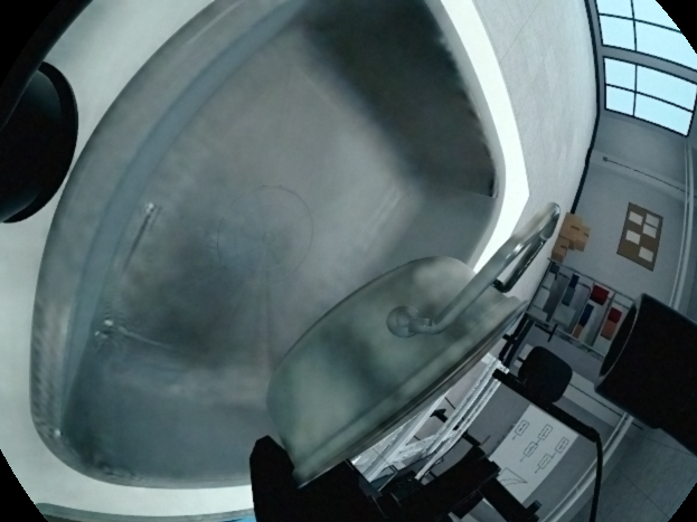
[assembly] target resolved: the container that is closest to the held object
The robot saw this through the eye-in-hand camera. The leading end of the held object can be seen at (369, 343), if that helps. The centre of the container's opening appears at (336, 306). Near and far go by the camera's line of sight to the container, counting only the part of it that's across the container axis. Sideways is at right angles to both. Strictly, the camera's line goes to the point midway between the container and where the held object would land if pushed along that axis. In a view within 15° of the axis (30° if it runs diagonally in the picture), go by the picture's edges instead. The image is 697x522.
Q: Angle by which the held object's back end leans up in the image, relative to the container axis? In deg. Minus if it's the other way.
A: -10
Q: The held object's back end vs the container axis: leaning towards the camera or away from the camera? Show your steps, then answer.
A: If it were straight, the held object would be seen about 58° from end-on
It's seen about 71° from end-on
Its back end leans 71 - 58 = 13° away from the camera, so its leading end points towards the camera
=> Away
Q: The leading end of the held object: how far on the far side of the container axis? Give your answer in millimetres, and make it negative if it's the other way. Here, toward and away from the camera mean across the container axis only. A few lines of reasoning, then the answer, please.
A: Leading end at (369, 343), container at (336, 306)
Gap along the axis ≈ 11.4 mm
Pushed straight in, it lands at (350, 327)
Its miss has a component of 24.5 px away from the camera
Scale that way ≈ 1.66 px/mm
Offset = 24.5 / 1.66 = 14.8 mm
=> 14.8
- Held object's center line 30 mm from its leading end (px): (419, 404)
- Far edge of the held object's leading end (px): (392, 357)
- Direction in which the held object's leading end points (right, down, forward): [-0.57, -0.63, 0.53]
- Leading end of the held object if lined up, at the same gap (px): (356, 322)
